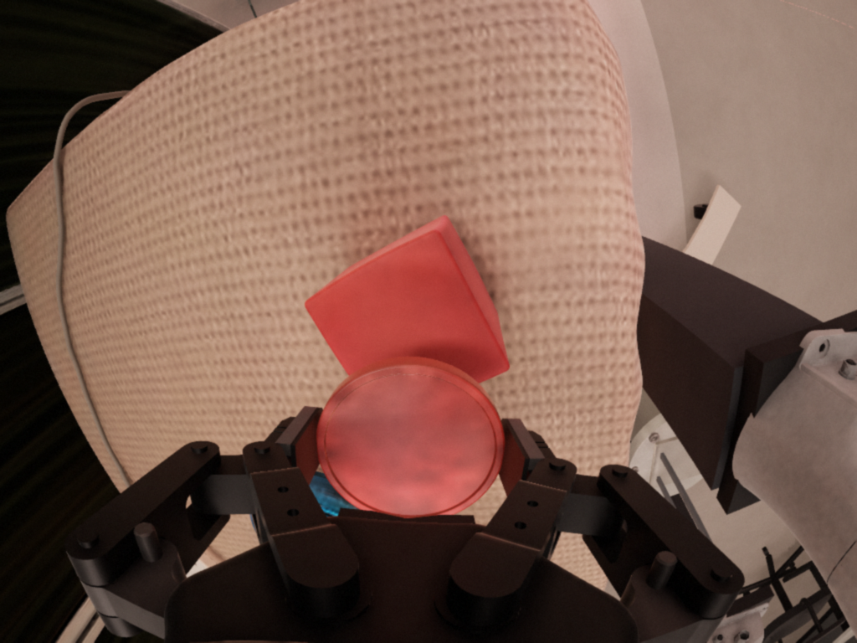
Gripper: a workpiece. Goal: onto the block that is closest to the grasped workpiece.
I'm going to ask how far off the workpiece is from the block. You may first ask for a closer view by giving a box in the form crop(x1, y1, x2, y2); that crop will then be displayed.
crop(150, 120, 650, 620)
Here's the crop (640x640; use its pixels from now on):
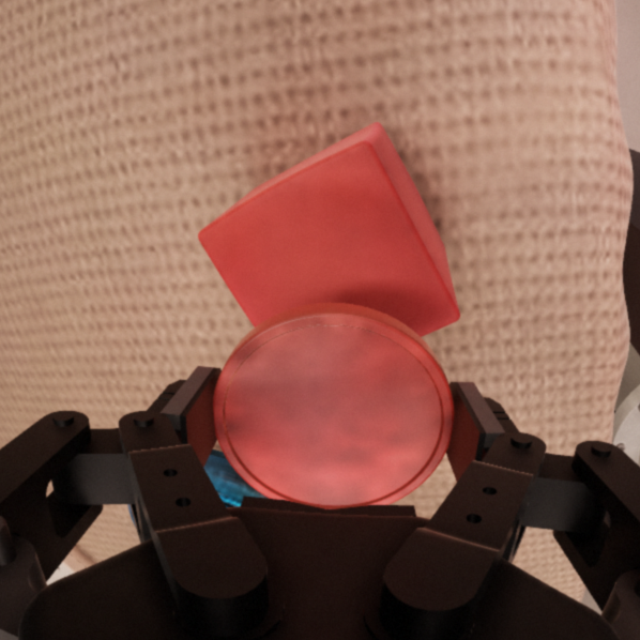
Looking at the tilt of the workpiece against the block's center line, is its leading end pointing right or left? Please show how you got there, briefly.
Leading end at (333, 412)
10 mm back along its center line: (332, 430)
If it were straight, that would be at (328, 433)
The difference has a component of 2.4 px right
At about 3.51 px/mm, that's 2.4 / 3.51 = 0.7 mm
Its rear end leans asin(0.7 / 10) = 4° that way, so its leading end points left
Final answer: Left
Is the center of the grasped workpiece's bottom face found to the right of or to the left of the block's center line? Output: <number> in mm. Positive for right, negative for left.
+14.3
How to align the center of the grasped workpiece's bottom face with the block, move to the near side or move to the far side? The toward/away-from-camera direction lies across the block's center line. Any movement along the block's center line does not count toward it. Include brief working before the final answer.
Leading end at (333, 412), block at (325, 277)
Gap along the axis ≈ 39.1 mm
Pushed straight on, it lands at (347, 346)
Its miss has a component of 60.1 px to the far side
Scale that way ≈ 2.45 px/mm
Offset = 60.1 / 2.45 = 24.5 mm
Final answer: Near side
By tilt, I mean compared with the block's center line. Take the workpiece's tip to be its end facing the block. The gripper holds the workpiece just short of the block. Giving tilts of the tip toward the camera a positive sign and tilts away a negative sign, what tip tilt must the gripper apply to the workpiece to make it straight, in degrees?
+9°
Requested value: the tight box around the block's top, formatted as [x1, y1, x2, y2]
[191, 135, 463, 389]
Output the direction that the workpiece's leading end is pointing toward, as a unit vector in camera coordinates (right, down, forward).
[-0.01, -0.24, 0.97]
